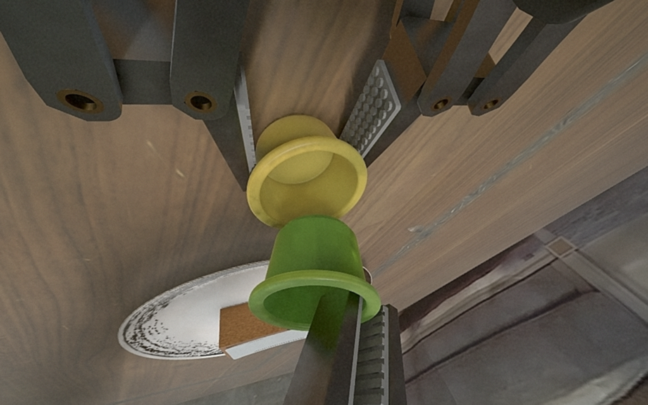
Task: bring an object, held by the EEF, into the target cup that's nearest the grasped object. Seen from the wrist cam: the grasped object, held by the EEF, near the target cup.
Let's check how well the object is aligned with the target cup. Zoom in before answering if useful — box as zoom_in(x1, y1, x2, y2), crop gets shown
zoom_in(120, 80, 380, 340)
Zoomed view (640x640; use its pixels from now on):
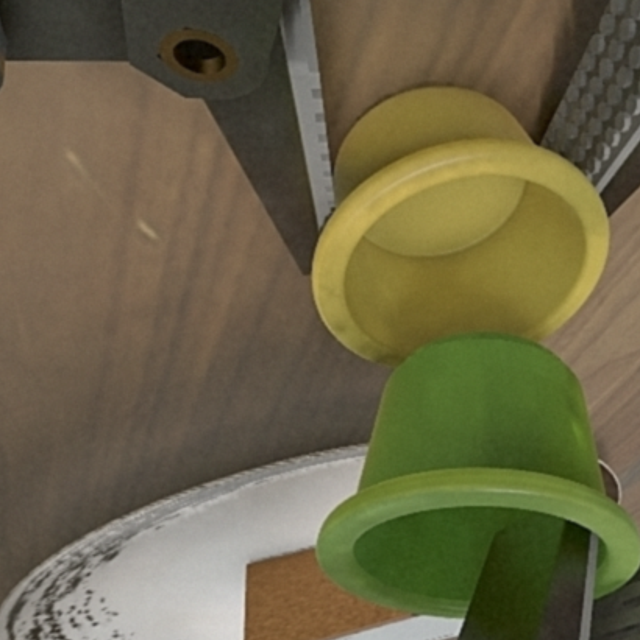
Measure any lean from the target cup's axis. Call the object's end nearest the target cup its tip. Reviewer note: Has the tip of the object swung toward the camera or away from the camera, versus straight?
The tip has swung 7° away from the camera.
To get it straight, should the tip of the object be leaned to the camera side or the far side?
Lean it 7° to the camera side.
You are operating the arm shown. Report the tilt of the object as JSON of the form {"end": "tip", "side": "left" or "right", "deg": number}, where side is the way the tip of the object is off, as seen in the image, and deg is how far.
{"end": "tip", "side": "right", "deg": 15}
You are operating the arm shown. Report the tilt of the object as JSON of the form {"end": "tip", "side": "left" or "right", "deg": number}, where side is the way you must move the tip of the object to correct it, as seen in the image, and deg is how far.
{"end": "tip", "side": "left", "deg": 15}
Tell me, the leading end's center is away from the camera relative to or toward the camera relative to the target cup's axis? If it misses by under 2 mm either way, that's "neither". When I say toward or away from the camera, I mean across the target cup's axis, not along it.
away
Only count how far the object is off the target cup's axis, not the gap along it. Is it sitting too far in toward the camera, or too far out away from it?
Too far out away from it
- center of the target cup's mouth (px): (472,284)
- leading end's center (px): (484,392)
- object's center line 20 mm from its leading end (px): (482,483)
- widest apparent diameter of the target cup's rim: 252 px
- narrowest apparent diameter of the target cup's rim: 173 px
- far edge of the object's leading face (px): (498,440)
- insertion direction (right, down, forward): [-0.28, -0.71, 0.65]
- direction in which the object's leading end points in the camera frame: [-0.01, -0.68, 0.73]
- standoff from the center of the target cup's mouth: 8.8 mm
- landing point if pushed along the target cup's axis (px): (473,358)
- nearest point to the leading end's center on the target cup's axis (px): (484,319)
